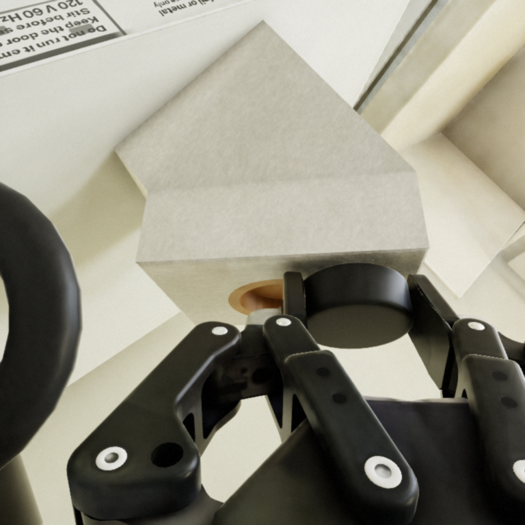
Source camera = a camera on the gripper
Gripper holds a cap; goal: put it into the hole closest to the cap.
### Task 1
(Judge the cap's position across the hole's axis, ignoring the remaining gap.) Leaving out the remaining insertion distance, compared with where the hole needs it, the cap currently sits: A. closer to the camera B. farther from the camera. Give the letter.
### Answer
A
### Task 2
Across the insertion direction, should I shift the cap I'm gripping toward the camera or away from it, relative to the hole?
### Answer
I should shift it away from the camera.
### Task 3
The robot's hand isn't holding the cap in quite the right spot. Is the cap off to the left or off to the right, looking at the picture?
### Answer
It's off to the right.
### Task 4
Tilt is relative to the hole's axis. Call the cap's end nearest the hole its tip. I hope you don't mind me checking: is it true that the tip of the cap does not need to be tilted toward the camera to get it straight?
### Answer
No
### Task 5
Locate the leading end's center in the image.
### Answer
[351, 289]
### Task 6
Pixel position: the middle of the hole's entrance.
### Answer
[285, 302]
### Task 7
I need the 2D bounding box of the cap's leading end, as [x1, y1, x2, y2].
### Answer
[298, 260, 407, 313]
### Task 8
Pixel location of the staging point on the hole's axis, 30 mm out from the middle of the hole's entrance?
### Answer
[286, 366]
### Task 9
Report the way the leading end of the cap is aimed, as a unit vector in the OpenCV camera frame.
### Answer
[0.04, -0.83, 0.55]
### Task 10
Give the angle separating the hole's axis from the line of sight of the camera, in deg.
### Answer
69 degrees
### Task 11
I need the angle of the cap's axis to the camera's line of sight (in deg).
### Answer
60 degrees
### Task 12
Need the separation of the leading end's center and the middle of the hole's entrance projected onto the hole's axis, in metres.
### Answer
0.0050 m
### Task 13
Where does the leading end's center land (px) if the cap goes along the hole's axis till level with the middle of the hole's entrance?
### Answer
[350, 278]
